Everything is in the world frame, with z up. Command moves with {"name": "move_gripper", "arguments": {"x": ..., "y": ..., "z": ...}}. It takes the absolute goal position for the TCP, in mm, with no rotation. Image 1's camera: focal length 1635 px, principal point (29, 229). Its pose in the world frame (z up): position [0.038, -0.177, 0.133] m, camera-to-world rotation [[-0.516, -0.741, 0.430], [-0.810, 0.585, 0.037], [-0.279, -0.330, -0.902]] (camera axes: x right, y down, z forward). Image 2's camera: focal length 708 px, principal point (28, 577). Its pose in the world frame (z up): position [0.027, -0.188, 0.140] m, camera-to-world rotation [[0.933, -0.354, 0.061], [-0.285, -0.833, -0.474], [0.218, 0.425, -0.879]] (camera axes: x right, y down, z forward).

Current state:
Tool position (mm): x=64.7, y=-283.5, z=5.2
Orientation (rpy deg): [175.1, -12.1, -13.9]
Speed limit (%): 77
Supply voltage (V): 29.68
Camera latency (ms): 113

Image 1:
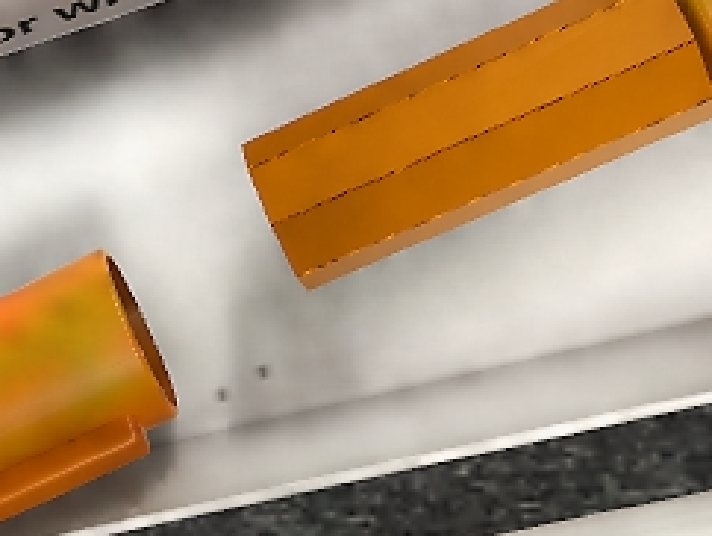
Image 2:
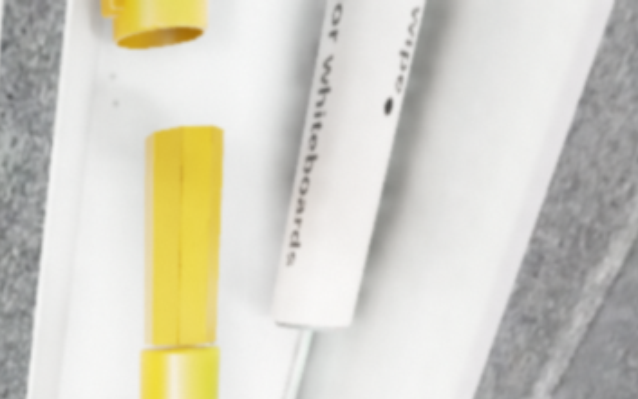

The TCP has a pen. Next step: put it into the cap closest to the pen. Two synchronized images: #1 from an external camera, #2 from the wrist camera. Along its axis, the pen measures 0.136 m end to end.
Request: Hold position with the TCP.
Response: {"name": "move_gripper", "arguments": {"x": 64.7, "y": -283.5, "z": 5.2}}

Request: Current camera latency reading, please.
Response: 113 ms
